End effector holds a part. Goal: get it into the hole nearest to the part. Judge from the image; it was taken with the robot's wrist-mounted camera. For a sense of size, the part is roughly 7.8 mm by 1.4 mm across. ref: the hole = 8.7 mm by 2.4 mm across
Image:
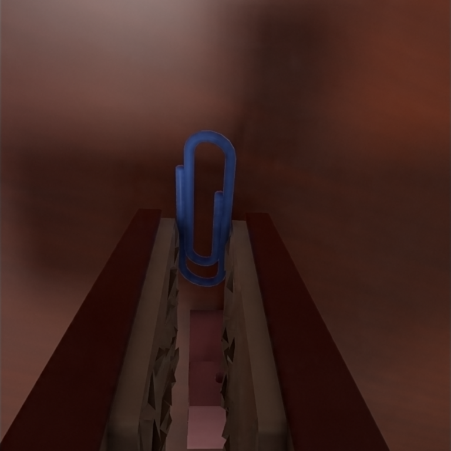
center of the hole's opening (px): (236, 377)
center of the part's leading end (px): (201, 284)
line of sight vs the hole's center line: 26°
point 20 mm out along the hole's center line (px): (246, 326)
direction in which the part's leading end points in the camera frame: [-0.06, 0.73, 0.68]
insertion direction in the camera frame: [-0.07, 0.68, 0.73]
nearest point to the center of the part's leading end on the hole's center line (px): (253, 294)
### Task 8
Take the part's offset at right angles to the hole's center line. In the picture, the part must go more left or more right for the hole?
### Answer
More right
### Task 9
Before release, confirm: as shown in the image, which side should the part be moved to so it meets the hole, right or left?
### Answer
Right
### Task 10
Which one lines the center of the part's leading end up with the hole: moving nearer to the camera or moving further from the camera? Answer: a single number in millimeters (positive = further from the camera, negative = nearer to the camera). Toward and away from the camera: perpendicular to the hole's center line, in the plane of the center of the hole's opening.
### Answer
-0.6
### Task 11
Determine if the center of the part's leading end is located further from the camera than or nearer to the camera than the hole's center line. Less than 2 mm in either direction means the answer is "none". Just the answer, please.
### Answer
none
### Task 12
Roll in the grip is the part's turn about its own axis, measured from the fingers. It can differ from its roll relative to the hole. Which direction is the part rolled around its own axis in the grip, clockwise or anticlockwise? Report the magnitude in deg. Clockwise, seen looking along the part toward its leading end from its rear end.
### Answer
clockwise, 14°
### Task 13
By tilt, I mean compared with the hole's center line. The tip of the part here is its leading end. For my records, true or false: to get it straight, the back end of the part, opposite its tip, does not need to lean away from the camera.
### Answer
True
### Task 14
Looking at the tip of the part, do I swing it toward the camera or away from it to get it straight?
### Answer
Away
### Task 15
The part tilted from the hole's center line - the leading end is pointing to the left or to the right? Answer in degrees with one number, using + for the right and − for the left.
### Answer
1
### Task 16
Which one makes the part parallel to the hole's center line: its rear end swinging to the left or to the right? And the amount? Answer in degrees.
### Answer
right, 1°
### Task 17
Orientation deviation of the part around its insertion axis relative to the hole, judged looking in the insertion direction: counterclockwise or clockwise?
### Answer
clockwise
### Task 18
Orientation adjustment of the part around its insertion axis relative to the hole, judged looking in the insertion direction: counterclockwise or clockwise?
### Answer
counterclockwise
